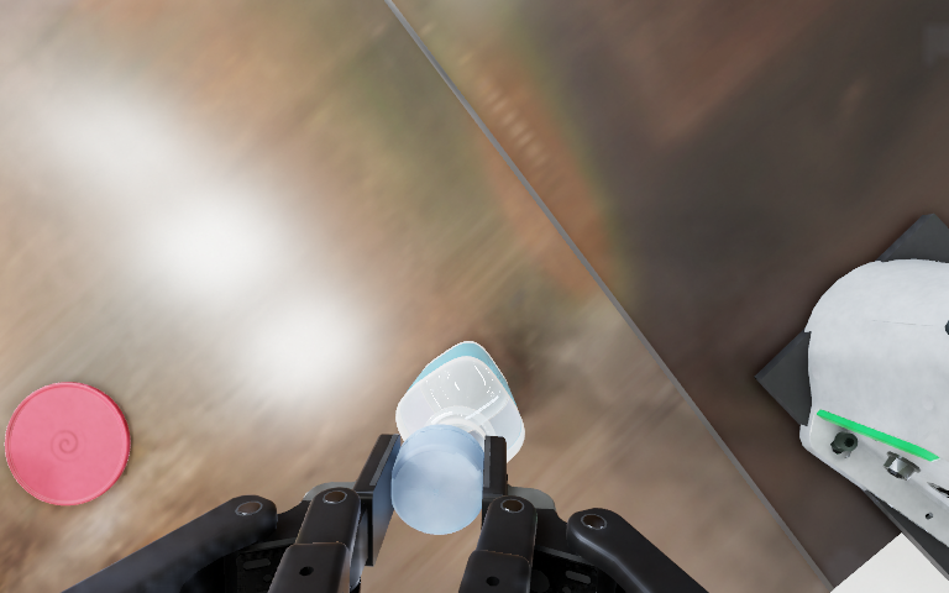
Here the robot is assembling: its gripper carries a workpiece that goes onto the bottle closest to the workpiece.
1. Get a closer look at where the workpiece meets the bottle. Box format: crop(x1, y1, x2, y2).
crop(370, 420, 540, 590)
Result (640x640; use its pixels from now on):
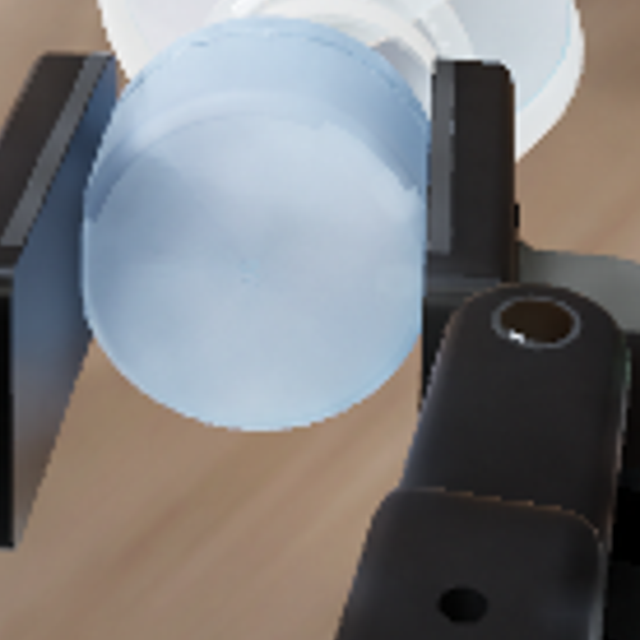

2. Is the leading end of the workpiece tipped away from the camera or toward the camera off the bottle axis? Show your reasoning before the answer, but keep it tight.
If it were straight, the workpiece would be seen about 20° from end-on
It's seen about 29° from end-on
Its back end leans 29 - 20 = 9° away from the camera, so its leading end points toward the camera
Final answer: toward

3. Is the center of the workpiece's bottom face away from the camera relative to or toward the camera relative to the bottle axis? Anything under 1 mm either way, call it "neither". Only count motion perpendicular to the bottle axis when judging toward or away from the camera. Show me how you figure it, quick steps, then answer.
Leading end at (271,173), bottle at (326,145)
Gap along the axis ≈ 16.9 mm
Pushed straight on, it lands at (282,114)
Its miss has a component of 24.5 px toward the camera
Scale that way ≈ 10.0 px/mm
Offset = 24.5 / 10.0 = 2.4 mm
Final answer: toward

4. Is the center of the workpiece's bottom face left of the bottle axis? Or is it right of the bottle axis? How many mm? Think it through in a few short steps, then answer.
Leading end at (271,173), bottle at (326,145)
Gap along the axis ≈ 16.9 mm
Pushed straight on, it lands at (282,114)
Its miss has a component of 47.9 px left
Scale that way ≈ 9.99 px/mm
Offset = 47.9 / 9.99 = 4.8 mm
Final answer: left, 4.8 mm
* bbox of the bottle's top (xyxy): [193, 12, 459, 279]
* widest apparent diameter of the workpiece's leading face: 341 px
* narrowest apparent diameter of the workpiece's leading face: 317 px
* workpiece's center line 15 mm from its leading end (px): (254,265)
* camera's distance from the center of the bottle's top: 18.9 cm
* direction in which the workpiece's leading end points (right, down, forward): [0.03, -0.15, 0.99]
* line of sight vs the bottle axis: 19°
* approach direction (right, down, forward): [0.00, 0.00, 1.00]
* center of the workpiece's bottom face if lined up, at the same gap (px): (319,208)
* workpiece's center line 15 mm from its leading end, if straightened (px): (258,238)
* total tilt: 9°
